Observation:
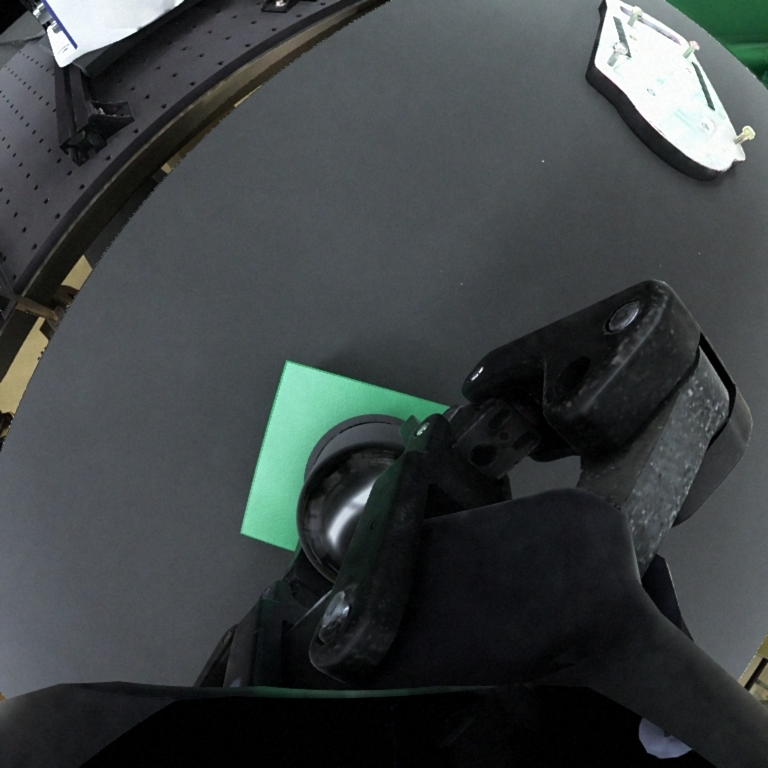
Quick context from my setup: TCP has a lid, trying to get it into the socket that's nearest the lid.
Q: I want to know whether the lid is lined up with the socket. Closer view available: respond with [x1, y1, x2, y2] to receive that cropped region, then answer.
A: [280, 360, 550, 630]
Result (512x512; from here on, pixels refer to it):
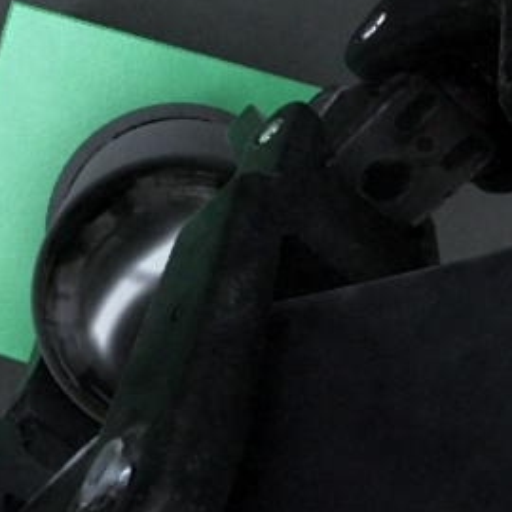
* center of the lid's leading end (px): [183, 240]
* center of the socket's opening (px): [179, 237]
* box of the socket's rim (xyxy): [58, 116, 299, 351]
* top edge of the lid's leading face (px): [183, 119]
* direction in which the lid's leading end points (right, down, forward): [-0.02, -0.05, 1.00]
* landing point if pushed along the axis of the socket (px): [183, 236]
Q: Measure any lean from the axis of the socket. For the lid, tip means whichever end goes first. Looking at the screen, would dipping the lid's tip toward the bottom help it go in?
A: Yes
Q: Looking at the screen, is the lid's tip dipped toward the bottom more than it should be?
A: No
